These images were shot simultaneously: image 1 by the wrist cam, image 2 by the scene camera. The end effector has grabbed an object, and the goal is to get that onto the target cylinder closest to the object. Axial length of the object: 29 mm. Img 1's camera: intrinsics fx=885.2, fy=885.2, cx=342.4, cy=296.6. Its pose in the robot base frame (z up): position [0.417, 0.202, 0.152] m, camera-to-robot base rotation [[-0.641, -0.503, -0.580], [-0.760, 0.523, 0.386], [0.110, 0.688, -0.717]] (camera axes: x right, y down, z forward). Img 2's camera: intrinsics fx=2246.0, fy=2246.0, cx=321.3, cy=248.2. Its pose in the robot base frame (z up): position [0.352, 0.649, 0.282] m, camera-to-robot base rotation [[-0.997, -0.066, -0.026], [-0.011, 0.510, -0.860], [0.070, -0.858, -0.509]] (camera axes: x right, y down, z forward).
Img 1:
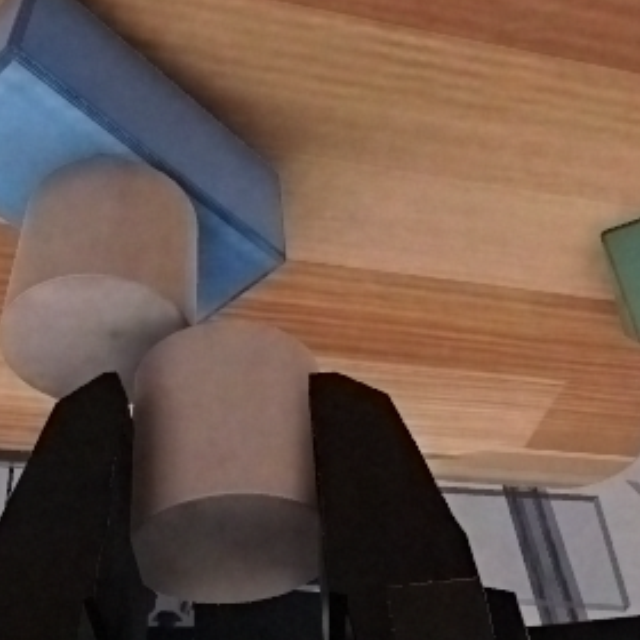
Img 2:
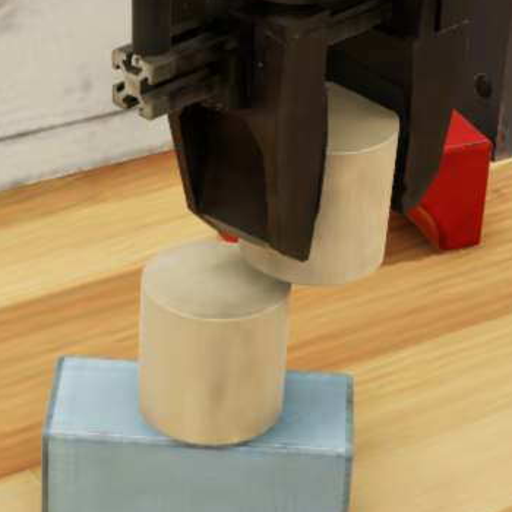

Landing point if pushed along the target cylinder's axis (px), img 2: (310, 258)
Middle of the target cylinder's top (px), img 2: (216, 277)
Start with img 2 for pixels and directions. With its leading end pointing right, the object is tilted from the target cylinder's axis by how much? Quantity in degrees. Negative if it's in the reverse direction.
-1
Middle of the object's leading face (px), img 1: (228, 382)
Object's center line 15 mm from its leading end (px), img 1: (231, 463)
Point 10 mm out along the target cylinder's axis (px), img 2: (219, 232)
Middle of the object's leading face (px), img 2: (310, 248)
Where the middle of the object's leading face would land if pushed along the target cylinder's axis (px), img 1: (228, 370)
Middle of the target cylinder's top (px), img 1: (98, 347)
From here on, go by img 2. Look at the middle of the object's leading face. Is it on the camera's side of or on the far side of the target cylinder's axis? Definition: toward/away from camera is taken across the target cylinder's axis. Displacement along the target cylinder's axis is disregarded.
Far side
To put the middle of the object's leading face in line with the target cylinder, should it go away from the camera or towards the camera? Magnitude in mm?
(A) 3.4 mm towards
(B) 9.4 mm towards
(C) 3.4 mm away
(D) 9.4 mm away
B
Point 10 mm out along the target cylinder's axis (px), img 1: (92, 399)
